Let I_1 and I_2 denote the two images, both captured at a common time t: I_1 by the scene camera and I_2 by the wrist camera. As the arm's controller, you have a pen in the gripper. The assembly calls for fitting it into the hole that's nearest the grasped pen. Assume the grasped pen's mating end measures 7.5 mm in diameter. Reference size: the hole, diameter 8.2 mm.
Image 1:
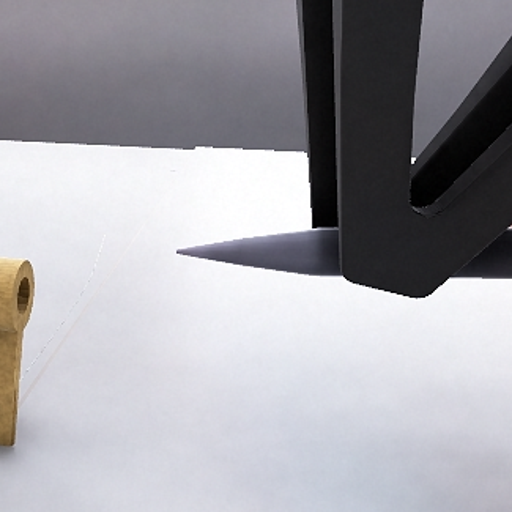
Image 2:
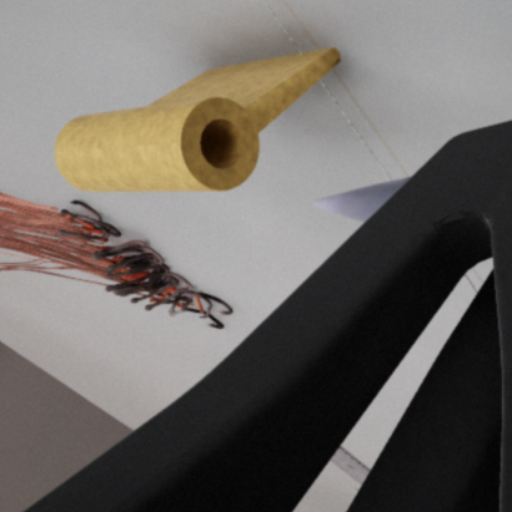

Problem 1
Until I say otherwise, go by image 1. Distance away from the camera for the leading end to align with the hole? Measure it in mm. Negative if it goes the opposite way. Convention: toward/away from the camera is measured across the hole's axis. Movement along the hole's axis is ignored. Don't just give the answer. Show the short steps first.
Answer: Image 1: leading end at [175, 251], hole at [23, 296]
Image 2: leading end at [315, 203], hole at [222, 144]
Let g be the gap along the axis, d the offset away from image 1's camera, and s the offset downward in image 1
s ≈ -12.0 mm
In image 1 it looks 28.3 mm out along the axis: 0.95 g + 0.3 d + 0.01 s = 28.3
In image 2 it looks 8.4 mm across the axis (down is positive): -0.92 d - 0.39 s = 8.4
Solving: g = 31.2 mm, d = -4.0 mm
Final answer: 4.0

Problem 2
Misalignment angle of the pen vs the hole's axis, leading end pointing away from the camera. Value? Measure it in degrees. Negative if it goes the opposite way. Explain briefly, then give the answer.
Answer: If it were straight, the pen would be seen about 85° from end-on
It's seen about 86° from end-on
Its tail end leans 86 - 85 = 1° farther from the camera, so its leading end points closer to the camera
Final answer: -1

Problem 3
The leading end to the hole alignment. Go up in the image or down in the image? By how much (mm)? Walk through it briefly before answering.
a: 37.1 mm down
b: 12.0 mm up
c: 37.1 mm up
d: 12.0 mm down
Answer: Leading end at [175, 251], hole at [23, 296]
Gap along the axis ≈ 31.1 mm
Pushed straight in, it lands at [23, 238]
Its miss has a component of 57.4 px up in the image
Scale that way ≈ 4.8 px/mm
Offset = 57.4 / 4.8 = 12.0 mm
Final answer: d

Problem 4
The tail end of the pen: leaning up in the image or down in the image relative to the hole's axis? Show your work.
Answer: Leading end at [175, 251]
50 mm back along its center line: [466, 253]
If it were straight, that would be at [466, 276]
The difference has a component of 23.5 px up in the image
At about 5.8 px/mm, that's 23.5 / 5.8 = 4.1 mm
Its tail end leans asin(4.1 / 50) = 5° that way, so its leading end points down in the image
Final answer: up
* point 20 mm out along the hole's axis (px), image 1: [116, 306]
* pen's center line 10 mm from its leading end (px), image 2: [368, 204]
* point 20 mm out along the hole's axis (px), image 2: [305, 137]
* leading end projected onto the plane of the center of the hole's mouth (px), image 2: [175, 202]
